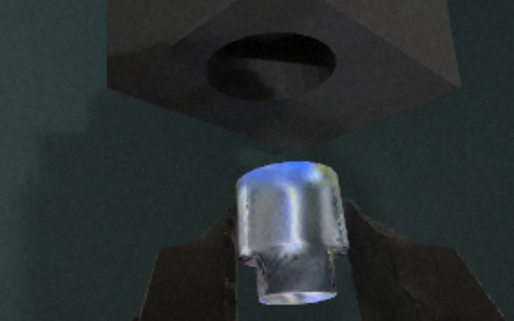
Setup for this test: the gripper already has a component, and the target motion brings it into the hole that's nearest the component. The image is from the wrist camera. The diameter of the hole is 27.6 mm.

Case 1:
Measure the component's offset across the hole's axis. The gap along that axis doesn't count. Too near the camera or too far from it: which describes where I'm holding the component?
Too far from it.

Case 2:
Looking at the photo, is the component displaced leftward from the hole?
No

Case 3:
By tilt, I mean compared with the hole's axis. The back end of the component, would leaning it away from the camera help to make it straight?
Yes
